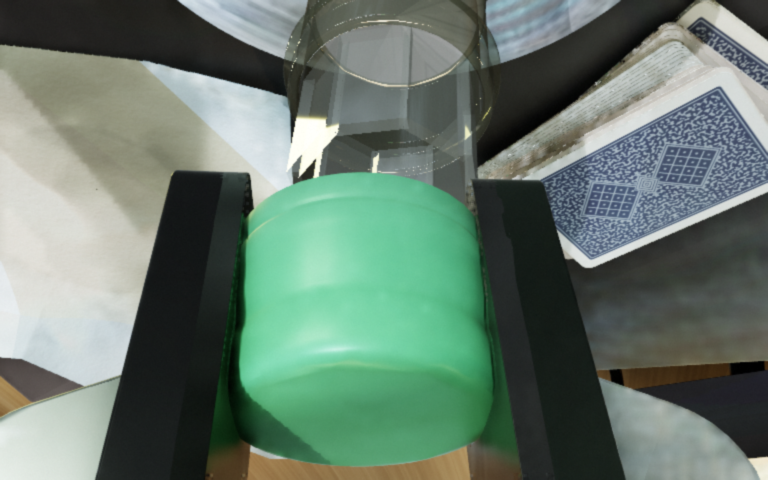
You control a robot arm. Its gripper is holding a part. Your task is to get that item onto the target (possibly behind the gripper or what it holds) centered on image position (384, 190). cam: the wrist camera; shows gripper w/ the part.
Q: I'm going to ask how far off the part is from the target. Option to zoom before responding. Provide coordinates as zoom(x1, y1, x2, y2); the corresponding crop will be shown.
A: zoom(160, 50, 590, 480)
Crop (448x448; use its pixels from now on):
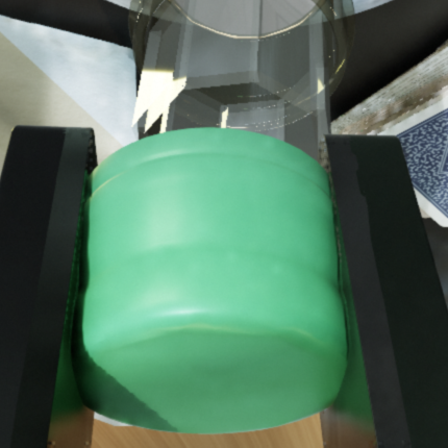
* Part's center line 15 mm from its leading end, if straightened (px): [198, 344]
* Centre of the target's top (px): [233, 146]

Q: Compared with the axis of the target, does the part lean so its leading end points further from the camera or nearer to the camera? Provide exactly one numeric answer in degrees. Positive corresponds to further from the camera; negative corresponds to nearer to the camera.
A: -3.4

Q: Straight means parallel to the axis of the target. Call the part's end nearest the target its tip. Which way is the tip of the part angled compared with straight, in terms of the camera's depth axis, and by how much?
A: Toward the camera, 3.4°
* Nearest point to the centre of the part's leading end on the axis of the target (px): [231, 187]
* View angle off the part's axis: 54.8°
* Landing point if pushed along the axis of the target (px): [213, 168]
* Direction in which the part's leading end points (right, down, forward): [-0.02, -0.81, 0.59]

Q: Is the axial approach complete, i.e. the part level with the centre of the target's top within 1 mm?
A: No
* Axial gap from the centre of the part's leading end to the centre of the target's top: 5 mm
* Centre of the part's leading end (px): [209, 209]

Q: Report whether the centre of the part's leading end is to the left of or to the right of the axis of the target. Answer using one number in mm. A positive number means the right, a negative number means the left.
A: -2

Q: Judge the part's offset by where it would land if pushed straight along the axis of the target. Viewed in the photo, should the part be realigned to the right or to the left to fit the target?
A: Right
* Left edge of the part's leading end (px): [81, 207]

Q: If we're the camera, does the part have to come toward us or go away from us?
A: toward us

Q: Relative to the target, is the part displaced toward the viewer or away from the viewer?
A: Away from the viewer
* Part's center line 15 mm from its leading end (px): [210, 349]
